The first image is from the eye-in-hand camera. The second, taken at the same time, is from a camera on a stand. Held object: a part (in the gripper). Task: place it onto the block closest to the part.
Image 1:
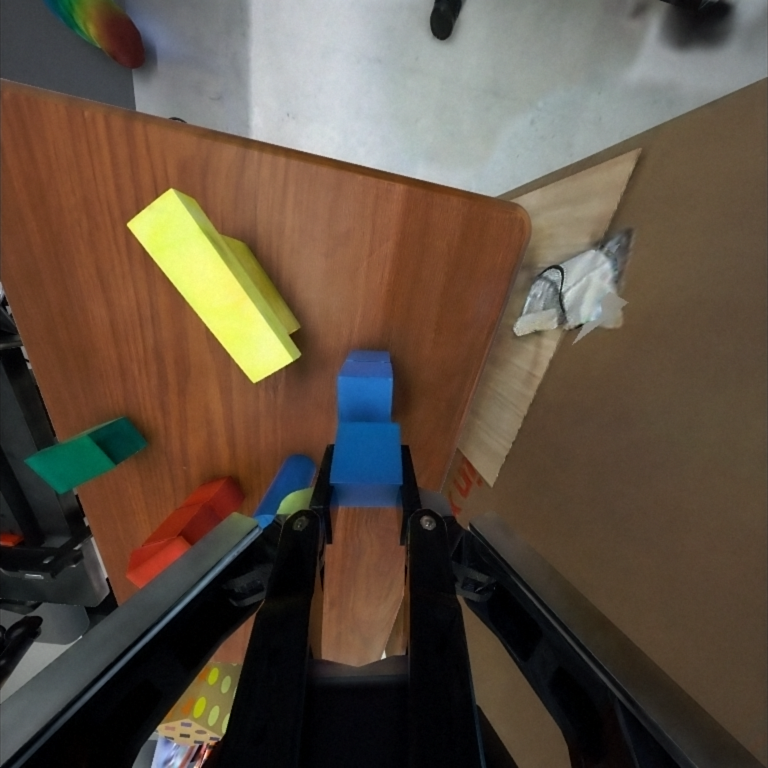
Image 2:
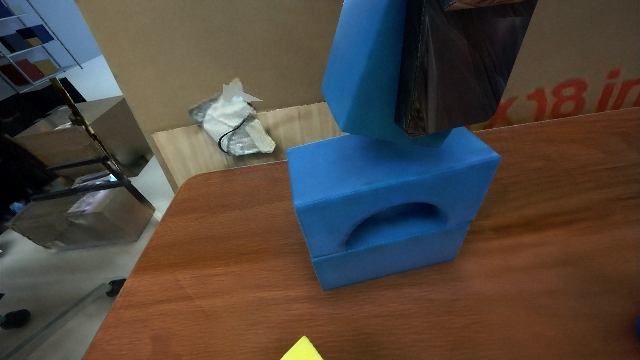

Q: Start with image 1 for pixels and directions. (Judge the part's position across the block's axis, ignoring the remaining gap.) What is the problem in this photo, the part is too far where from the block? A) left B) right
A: B

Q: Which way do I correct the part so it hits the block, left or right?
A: left

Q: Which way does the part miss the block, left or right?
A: right

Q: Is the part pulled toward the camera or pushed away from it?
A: pulled

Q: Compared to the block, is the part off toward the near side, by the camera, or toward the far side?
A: Toward the near side, 0.9 mm.

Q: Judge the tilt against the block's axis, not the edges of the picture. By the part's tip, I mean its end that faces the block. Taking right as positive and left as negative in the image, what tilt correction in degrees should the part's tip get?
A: 3.4°

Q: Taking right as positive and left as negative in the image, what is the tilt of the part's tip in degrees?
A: -3.4°

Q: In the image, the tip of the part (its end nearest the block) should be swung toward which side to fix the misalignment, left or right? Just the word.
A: right

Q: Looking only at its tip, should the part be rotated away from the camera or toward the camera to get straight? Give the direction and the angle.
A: Away from the camera, 25.1°

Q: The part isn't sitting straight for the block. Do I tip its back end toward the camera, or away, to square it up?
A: Toward

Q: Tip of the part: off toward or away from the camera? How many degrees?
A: Toward, 25.1°
